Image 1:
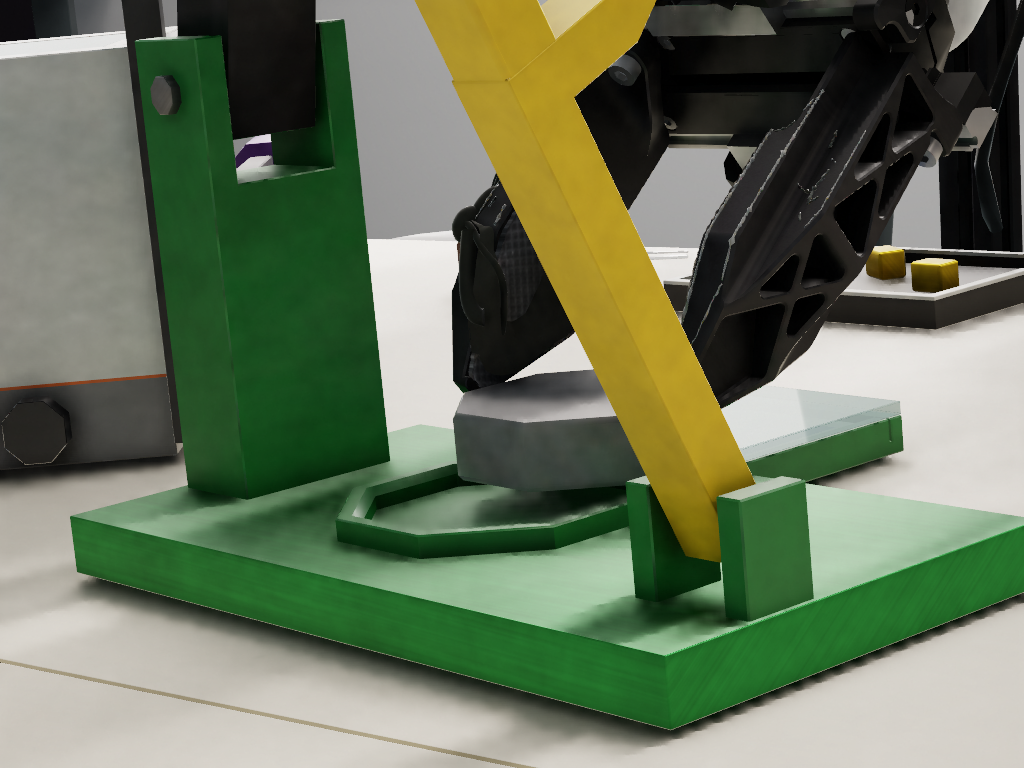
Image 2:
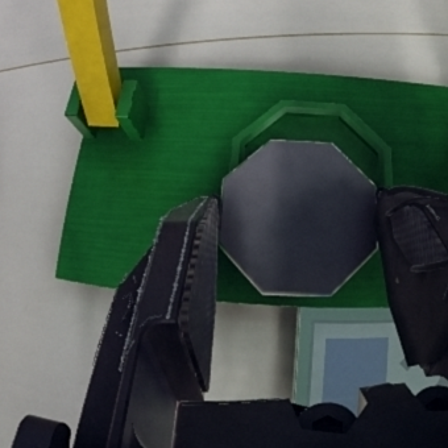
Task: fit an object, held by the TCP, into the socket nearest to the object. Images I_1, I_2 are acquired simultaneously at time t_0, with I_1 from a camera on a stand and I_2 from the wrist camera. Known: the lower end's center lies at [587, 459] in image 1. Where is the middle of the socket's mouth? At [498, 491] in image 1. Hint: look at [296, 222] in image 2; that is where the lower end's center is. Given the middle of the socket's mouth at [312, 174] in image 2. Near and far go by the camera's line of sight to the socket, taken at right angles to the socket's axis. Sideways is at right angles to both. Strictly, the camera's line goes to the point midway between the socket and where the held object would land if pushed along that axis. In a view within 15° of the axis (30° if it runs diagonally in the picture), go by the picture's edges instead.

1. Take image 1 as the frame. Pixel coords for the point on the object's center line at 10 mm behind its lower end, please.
[582, 404]

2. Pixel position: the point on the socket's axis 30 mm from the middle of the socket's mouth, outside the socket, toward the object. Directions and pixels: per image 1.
[482, 321]

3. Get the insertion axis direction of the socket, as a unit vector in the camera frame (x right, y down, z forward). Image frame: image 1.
[0.09, 0.98, 0.19]

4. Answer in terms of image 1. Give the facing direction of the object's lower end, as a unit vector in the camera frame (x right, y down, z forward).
[0.09, 0.98, 0.19]

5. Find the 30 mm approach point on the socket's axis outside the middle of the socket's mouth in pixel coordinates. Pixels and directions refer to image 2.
[327, 134]

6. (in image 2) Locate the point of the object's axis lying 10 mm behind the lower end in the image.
[299, 215]

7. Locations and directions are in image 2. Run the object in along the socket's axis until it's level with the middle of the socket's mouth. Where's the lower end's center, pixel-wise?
[295, 224]

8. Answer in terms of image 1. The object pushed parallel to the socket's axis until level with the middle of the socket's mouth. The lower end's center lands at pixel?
[588, 473]

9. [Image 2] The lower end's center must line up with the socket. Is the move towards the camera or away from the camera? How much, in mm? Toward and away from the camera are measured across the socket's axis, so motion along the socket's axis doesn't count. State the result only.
17.4 mm away

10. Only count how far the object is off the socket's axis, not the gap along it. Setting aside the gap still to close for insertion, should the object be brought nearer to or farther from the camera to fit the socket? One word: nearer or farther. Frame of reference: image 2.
farther

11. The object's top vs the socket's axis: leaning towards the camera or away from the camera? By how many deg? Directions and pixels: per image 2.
0.1° towards

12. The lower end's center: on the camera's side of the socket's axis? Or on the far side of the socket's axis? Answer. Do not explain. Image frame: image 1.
far side

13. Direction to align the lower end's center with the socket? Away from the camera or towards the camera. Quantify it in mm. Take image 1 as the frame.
7.2 mm towards
